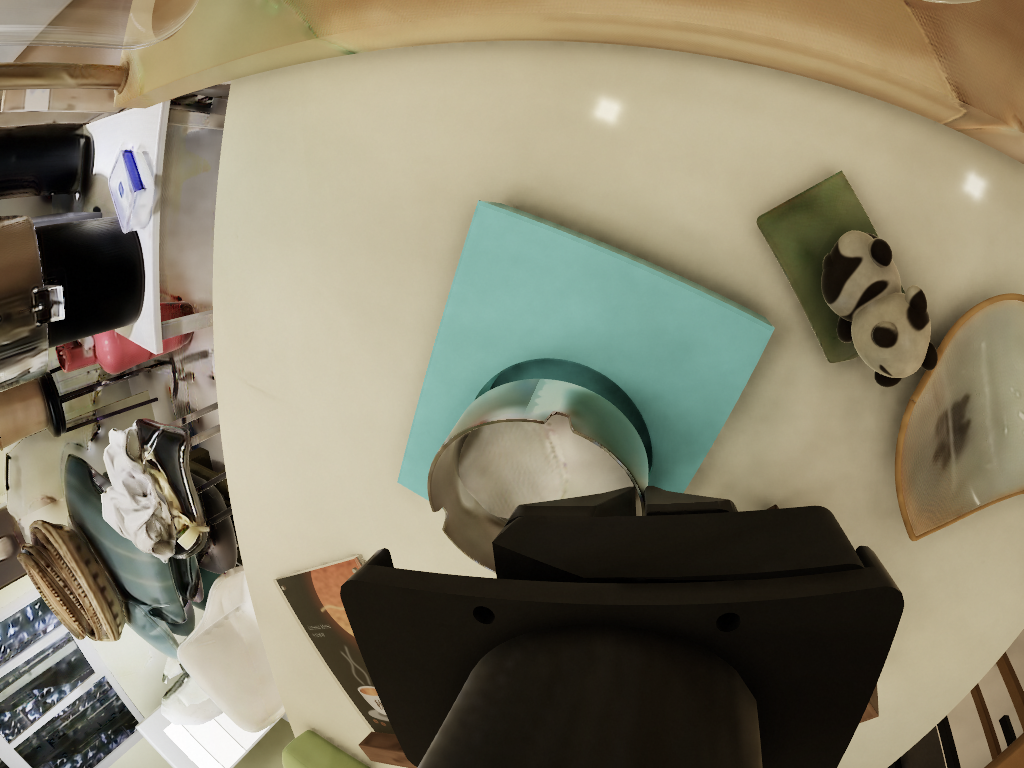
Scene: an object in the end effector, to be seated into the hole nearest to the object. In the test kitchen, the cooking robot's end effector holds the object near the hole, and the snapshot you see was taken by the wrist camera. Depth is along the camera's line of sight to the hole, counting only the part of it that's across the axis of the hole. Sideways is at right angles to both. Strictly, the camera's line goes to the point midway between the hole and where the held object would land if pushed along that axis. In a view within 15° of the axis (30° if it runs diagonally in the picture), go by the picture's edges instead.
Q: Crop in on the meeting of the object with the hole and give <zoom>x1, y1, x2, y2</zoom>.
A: <zoom>430, 280, 800, 650</zoom>
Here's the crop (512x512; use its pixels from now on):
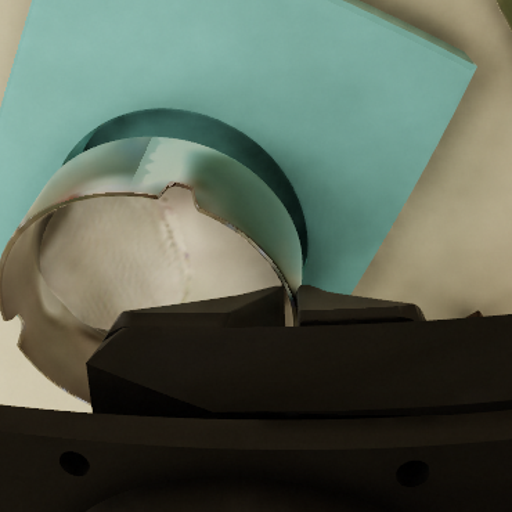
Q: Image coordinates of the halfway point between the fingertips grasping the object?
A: (292, 308)
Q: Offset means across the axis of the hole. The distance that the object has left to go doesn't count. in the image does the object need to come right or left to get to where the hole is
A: left
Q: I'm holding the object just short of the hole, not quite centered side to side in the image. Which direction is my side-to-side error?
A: Rightward.
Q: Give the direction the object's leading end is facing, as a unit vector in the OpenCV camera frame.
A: [0.25, -0.45, 0.86]
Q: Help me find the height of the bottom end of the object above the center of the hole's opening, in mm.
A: 10 mm
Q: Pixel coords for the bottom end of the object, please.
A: (163, 257)
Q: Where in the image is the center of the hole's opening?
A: (172, 240)
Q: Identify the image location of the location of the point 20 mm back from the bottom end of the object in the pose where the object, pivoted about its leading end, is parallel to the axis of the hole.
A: (141, 289)
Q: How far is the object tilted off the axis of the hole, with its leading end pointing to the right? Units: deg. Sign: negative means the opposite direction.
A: -10
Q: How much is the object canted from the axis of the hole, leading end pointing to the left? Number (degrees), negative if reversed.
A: 10
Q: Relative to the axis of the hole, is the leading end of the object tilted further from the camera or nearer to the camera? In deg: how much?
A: nearer, 5°
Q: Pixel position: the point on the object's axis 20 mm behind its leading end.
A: (149, 300)
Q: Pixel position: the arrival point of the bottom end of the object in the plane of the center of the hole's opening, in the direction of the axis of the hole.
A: (173, 242)
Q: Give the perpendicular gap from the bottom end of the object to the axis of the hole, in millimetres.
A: 1 mm
